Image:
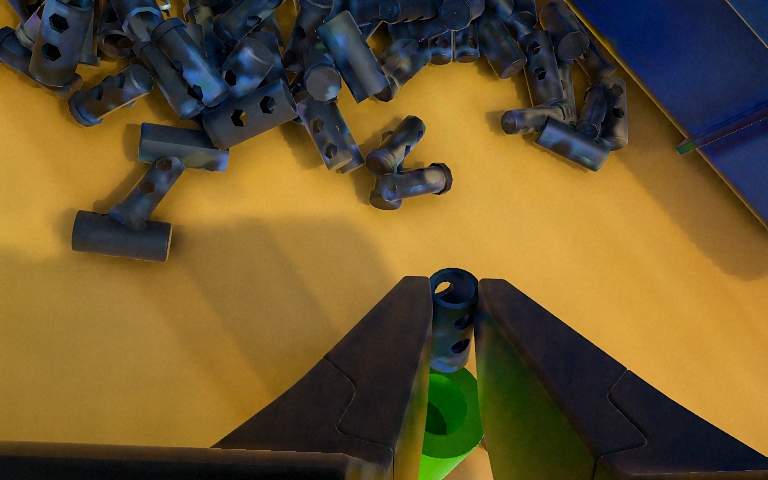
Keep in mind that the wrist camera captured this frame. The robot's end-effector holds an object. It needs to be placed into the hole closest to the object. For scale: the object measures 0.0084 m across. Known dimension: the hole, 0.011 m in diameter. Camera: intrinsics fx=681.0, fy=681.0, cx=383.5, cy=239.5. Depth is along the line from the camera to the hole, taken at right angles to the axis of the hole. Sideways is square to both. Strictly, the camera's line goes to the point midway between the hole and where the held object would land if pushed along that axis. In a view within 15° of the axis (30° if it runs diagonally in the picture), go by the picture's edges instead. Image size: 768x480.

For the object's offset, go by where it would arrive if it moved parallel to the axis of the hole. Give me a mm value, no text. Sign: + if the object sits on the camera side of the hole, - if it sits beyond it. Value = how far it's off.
-8
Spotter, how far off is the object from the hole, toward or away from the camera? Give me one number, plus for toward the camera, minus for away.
-8 mm
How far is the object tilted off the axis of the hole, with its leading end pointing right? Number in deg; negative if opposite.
16
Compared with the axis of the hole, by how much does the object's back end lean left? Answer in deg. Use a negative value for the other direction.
16
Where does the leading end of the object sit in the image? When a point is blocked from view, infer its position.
[445, 353]
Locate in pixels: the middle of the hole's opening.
[436, 403]
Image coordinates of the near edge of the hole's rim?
[419, 427]
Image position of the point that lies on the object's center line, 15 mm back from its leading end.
[452, 299]
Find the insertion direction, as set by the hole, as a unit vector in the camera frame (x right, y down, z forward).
[-0.25, 0.57, 0.78]
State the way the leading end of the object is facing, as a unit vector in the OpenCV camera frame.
[-0.01, 0.70, 0.72]
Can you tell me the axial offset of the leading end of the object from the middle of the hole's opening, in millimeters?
2 mm
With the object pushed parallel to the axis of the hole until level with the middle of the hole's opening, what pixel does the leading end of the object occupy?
[441, 359]
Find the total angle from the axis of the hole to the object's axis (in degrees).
16°
